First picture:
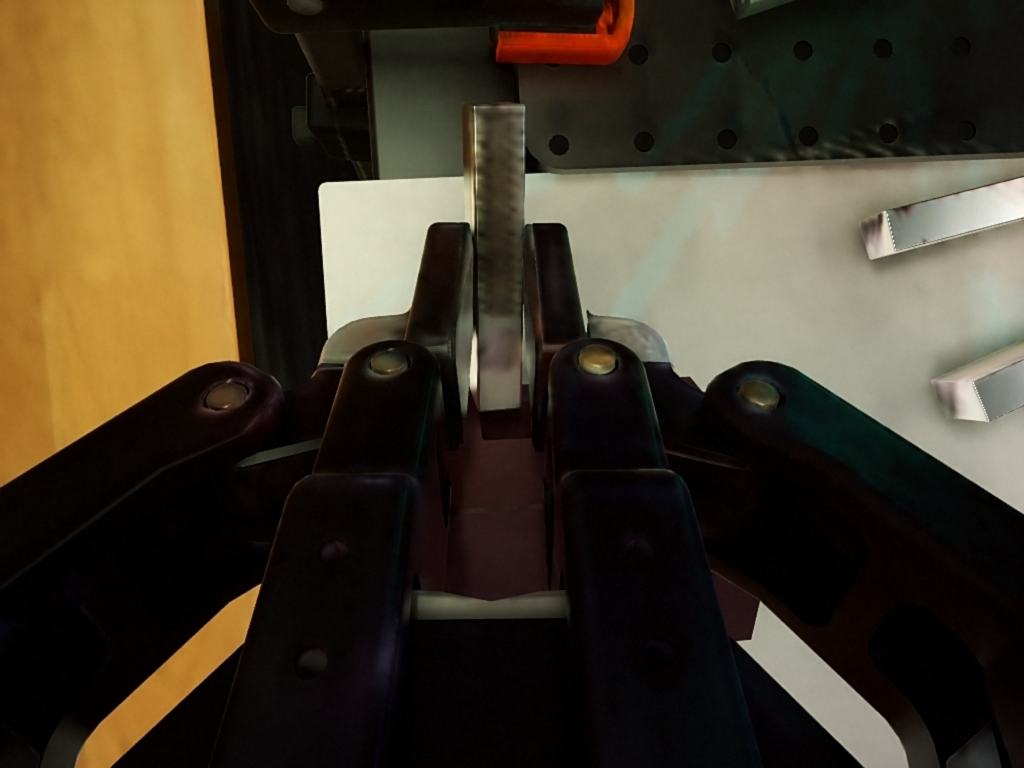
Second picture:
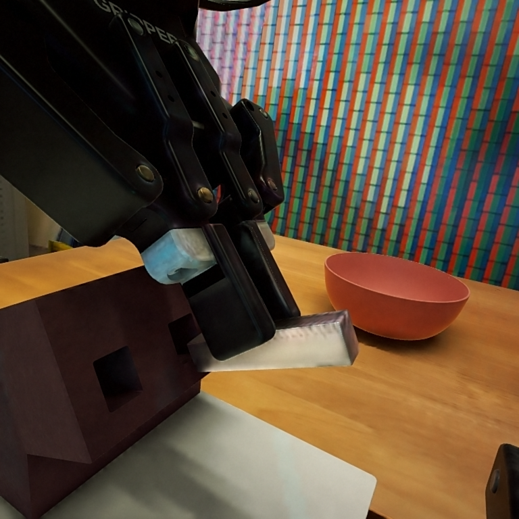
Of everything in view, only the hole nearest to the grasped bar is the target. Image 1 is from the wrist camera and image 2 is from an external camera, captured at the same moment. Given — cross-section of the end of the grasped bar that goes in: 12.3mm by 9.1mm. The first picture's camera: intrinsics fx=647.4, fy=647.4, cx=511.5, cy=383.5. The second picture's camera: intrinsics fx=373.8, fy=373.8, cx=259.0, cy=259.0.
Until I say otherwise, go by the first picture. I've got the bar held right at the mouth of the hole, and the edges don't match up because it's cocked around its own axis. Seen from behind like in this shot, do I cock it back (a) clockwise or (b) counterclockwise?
a

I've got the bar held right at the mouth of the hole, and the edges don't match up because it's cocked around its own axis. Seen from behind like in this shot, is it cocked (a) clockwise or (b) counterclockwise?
b

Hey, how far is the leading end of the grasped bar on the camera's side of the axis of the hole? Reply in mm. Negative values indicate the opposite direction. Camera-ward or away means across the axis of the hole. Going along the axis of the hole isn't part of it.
-6.1

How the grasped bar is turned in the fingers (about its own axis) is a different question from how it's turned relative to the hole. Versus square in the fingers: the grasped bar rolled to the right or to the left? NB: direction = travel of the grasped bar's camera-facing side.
right
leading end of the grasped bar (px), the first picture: (495, 399)
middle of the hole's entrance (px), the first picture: (509, 419)
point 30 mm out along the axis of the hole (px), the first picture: (510, 275)
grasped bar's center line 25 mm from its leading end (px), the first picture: (494, 284)
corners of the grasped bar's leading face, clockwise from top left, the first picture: (469, 389), (511, 386), (522, 410), (478, 414)
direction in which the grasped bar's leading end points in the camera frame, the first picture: [0.00, 0.90, 0.44]
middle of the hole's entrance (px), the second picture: (186, 338)
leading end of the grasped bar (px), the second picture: (199, 352)
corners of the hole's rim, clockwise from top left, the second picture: (167, 324), (191, 312), (203, 351), (181, 366)
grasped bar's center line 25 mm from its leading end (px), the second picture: (255, 346)
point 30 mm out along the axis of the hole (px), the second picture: (254, 329)
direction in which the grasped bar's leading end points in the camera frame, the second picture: [-0.81, 0.21, 0.55]
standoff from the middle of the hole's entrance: 1.4 mm
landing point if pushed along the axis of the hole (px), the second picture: (196, 352)
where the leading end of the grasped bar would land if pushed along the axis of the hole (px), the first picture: (495, 405)
